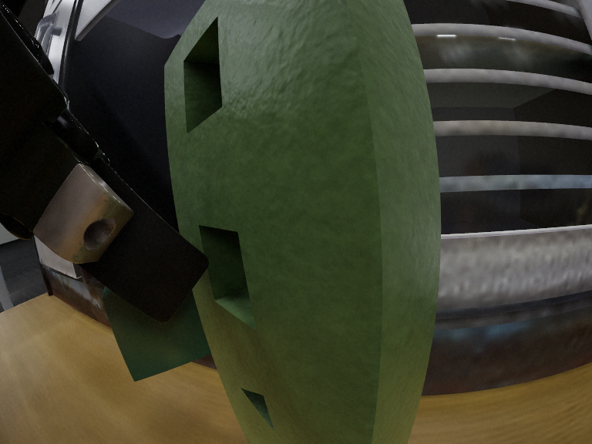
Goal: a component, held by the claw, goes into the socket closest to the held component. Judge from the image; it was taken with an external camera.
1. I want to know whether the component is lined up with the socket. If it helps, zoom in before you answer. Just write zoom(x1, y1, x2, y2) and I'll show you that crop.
zoom(40, 204, 280, 444)
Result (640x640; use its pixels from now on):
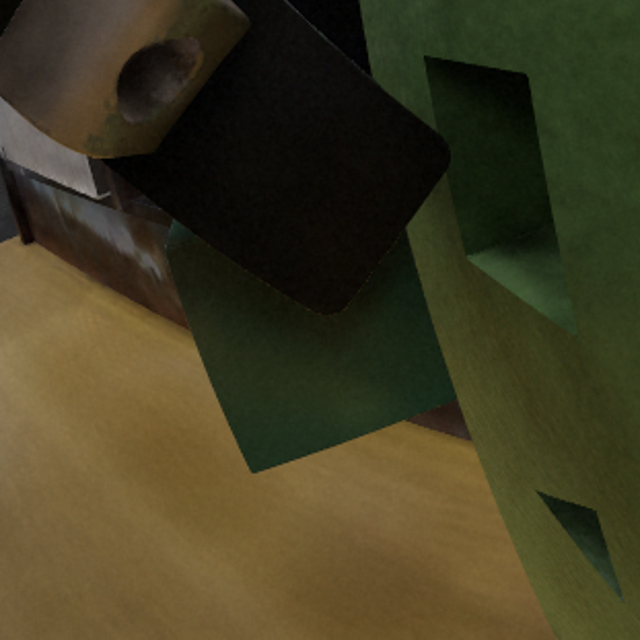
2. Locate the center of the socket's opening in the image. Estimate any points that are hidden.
[489, 185]
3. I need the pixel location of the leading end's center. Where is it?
[394, 274]
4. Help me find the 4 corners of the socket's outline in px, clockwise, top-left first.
[423, 55], [527, 73], [578, 338], [466, 258]
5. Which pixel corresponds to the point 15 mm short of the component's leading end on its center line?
[281, 309]
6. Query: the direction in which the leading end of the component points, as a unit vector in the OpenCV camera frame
[0.75, -0.17, 0.64]
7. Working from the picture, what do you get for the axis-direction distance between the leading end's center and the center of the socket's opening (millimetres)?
11.0
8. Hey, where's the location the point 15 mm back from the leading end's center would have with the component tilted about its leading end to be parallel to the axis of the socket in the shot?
[282, 313]
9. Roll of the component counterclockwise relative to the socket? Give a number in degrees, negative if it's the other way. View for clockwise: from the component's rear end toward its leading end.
+8
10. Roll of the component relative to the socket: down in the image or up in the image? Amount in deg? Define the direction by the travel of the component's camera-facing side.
8 degrees up
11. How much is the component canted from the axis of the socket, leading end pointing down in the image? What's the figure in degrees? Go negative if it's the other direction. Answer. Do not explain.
+1
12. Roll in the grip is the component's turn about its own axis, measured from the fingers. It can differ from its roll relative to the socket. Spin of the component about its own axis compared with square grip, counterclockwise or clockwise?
Counterclockwise
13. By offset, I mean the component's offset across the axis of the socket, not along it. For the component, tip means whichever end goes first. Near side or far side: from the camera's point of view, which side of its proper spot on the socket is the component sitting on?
Far side
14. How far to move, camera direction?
13.9 mm toward the camera.
